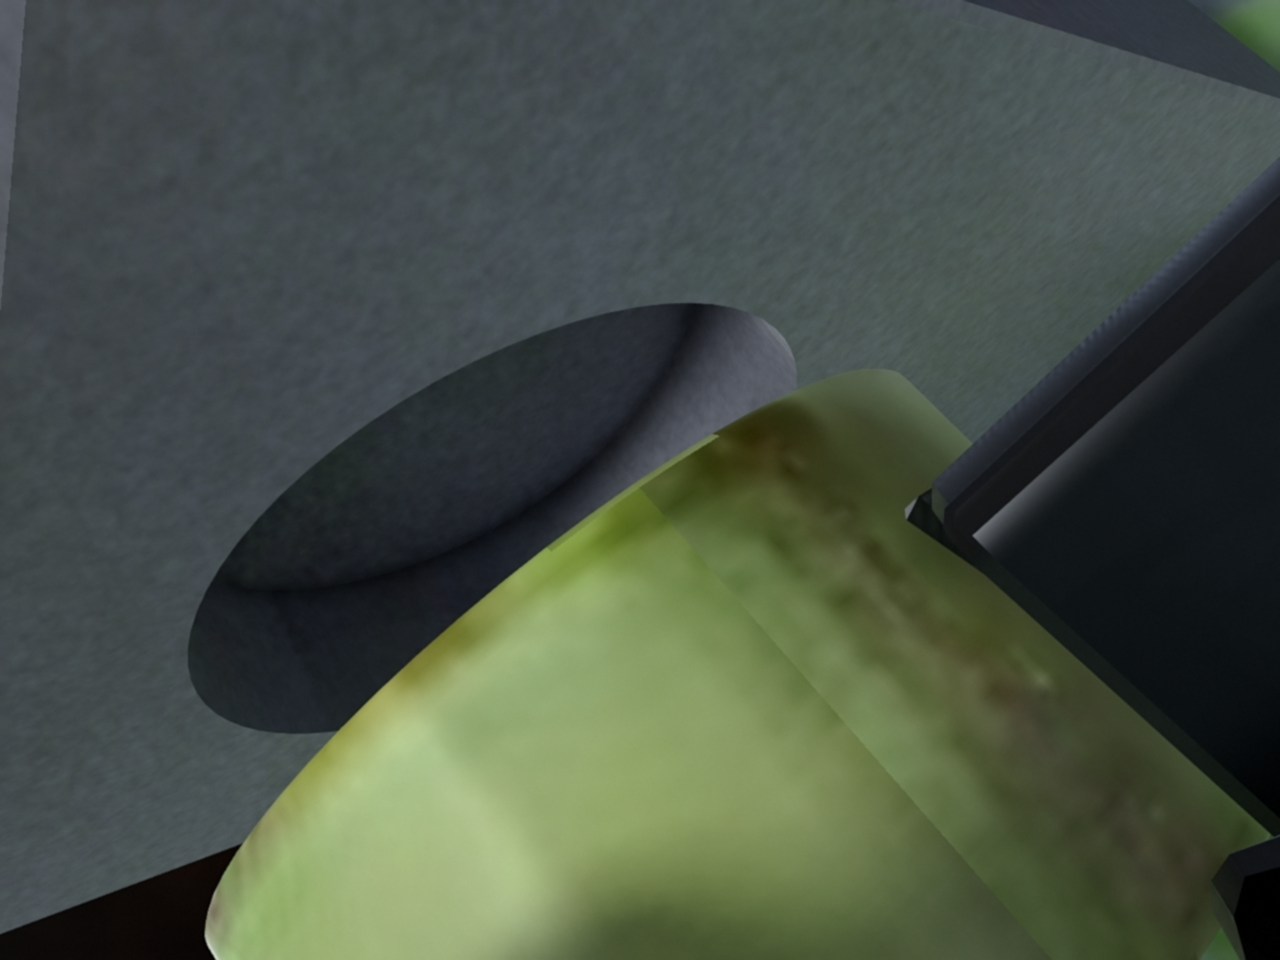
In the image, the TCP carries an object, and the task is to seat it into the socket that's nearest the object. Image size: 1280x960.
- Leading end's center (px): (595, 667)
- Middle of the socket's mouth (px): (525, 546)
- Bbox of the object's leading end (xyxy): [201, 364, 904, 949]
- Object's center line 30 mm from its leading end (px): (794, 916)
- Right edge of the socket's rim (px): (797, 384)
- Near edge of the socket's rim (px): (429, 385)
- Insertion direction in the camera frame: [-0.51, -0.75, 0.41]
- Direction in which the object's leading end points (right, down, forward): [-0.63, -0.72, 0.30]
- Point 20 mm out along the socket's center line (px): (601, 672)
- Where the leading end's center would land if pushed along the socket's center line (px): (480, 473)
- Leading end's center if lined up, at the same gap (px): (625, 714)
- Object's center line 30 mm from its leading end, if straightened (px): (761, 944)
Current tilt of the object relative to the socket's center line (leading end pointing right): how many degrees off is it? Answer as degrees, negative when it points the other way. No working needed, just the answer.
-8
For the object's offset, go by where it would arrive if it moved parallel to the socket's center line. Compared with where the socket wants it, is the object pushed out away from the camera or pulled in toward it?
Pulled in
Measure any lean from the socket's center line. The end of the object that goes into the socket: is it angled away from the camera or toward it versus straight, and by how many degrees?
Toward the camera, 6°
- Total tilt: 9°
